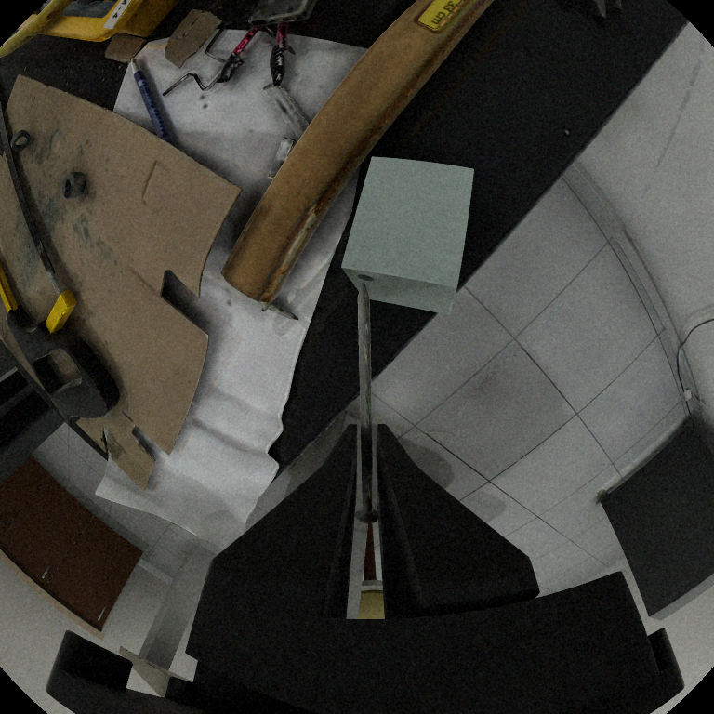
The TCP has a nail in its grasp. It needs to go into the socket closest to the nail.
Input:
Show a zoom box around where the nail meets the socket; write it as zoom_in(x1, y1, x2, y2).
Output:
zoom_in(300, 260, 410, 370)
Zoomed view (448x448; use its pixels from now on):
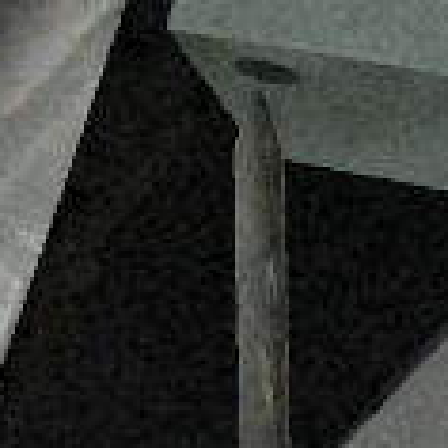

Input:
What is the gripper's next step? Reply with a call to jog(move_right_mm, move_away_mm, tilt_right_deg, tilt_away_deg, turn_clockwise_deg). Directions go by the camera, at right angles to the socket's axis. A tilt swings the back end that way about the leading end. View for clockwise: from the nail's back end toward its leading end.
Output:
jog(0.5, 2.0, -15, -7, 0)
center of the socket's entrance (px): [267, 71]
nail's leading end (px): [257, 90]
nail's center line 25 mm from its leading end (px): [263, 391]
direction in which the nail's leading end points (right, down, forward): [-0.02, -1.00, -0.08]
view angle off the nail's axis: 81.7°
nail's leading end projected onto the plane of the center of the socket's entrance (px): [263, 63]
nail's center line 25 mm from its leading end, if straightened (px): [185, 383]
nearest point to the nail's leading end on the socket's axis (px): [261, 98]
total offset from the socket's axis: 2 mm
